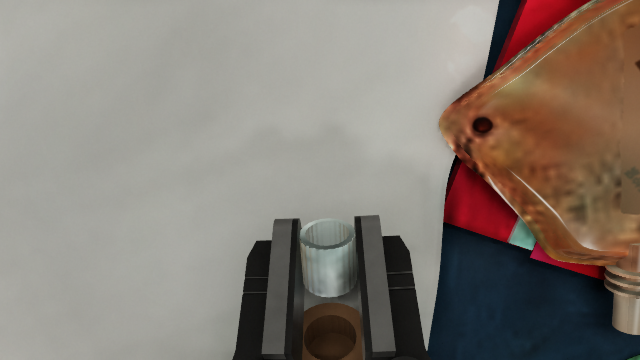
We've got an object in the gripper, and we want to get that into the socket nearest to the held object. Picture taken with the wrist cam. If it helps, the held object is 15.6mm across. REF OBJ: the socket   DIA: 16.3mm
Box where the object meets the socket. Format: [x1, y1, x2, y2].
[250, 160, 450, 360]
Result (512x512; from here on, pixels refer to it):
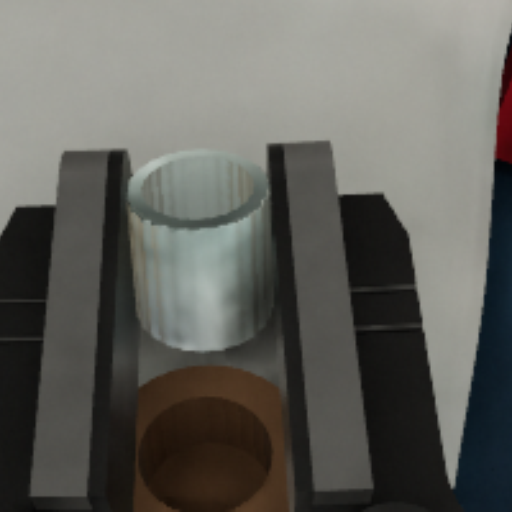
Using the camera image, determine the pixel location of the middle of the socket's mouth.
(204, 453)
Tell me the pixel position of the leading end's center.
(205, 308)
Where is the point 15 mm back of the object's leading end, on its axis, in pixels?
(198, 198)
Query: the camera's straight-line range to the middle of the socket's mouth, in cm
14.7 cm
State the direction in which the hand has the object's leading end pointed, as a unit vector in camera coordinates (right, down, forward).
[0.06, 0.89, 0.45]
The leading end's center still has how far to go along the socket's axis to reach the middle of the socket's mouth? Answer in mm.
21.0 mm
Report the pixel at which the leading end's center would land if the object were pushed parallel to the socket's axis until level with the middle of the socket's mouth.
(216, 421)
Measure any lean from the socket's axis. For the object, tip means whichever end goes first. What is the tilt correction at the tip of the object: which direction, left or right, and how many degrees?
Right, 2°
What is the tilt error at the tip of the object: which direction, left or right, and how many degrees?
Left, 2°
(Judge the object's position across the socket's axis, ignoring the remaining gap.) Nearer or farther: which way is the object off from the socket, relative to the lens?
Farther
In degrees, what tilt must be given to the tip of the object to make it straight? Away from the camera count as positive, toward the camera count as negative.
+9°
